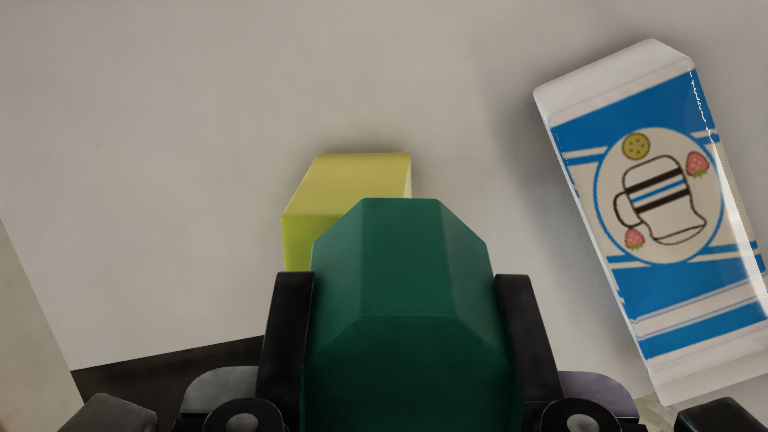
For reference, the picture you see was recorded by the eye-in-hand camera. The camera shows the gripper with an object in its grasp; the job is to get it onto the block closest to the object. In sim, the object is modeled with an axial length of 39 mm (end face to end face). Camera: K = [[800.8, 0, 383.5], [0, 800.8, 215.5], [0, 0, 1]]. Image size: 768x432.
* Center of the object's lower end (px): (399, 272)
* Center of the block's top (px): (342, 270)
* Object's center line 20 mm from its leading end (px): (403, 330)
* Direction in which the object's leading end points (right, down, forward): [-0.02, -0.51, 0.86]
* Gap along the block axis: 22.5 mm
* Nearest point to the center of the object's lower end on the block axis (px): (330, 310)
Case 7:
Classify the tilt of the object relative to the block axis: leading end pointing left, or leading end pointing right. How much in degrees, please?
7 deg left
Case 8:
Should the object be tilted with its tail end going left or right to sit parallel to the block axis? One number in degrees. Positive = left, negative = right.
7
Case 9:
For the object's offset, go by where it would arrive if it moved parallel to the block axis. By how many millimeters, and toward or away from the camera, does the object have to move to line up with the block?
12.9 mm away from the camera.
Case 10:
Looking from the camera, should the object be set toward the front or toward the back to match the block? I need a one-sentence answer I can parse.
It should be set toward the back.
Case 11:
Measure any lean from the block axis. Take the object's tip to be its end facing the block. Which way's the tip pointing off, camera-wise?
Toward the camera.
